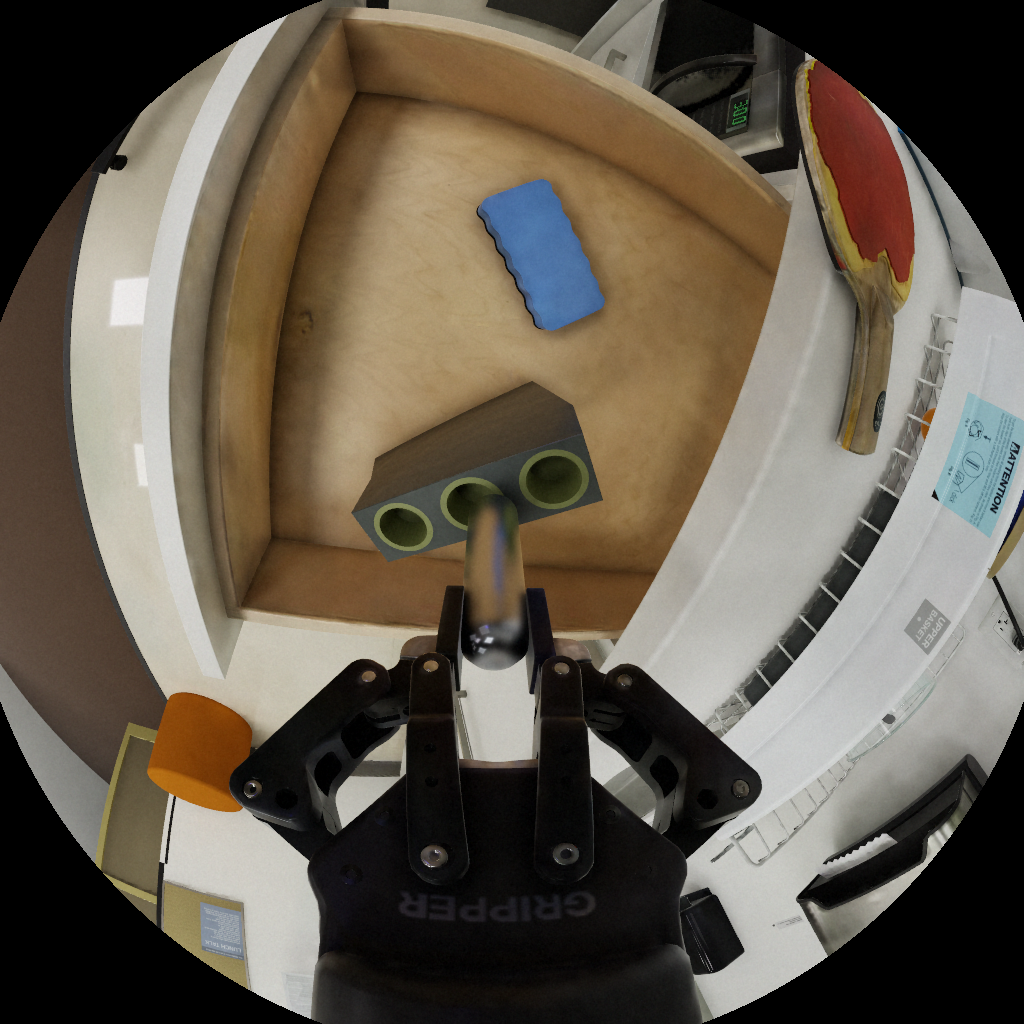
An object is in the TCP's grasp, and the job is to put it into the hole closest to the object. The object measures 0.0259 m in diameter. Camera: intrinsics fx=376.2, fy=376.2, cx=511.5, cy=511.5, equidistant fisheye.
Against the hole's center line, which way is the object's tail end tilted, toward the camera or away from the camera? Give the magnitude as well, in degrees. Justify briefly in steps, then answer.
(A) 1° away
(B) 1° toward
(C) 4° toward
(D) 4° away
If it were straight, the object would be seen about 37° from end-on
It's seen about 33° from end-on
Its tail end leans 37 - 33 = 4° toward the camera, so its leading end points away from the camera
Answer: C
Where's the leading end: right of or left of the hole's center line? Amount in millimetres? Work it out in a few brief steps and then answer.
Leading end at (493, 513), hole at (473, 505)
Gap along the axis ≈ 6.1 mm
Pushed straight in, it lands at (493, 506)
Its miss has a component of 20.6 px right
Scale that way ≈ 1.82 px/mm
Offset = 20.6 / 1.82 = 11.3 mm
Answer: 11.3 mm right
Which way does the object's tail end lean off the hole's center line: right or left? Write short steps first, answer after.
Leading end at (493, 513)
50 mm back along its center line: (493, 577)
If it were straight, that would be at (486, 582)
The difference has a component of 6.4 px right
At about 2.31 px/mm, that's 6.4 / 2.31 = 2.8 mm
Its tail end leans asin(2.8 / 50) = 3° that way, so its leading end points left
Answer: Right
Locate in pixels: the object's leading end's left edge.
(469, 510)
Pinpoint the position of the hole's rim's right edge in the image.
(499, 509)
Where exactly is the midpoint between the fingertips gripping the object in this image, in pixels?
(494, 604)
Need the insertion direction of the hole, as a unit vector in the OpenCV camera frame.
[0.02, -0.60, 0.80]
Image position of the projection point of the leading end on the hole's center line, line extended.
(472, 512)
